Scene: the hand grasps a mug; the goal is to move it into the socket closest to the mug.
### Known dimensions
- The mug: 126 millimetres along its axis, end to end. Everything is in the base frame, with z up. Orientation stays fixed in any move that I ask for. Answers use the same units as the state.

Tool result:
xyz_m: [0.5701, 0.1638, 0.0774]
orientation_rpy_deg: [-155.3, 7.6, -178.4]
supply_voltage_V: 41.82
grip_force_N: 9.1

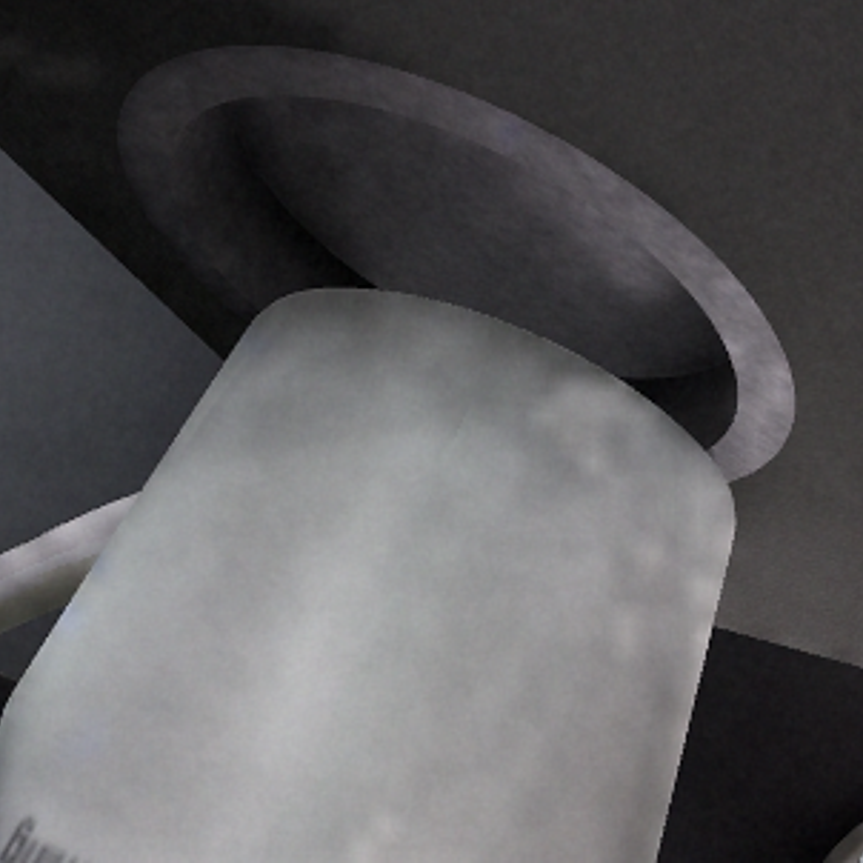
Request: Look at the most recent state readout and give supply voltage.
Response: 41.82 V

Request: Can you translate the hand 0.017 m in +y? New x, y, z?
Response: [0.5701, 0.1808, 0.0774]
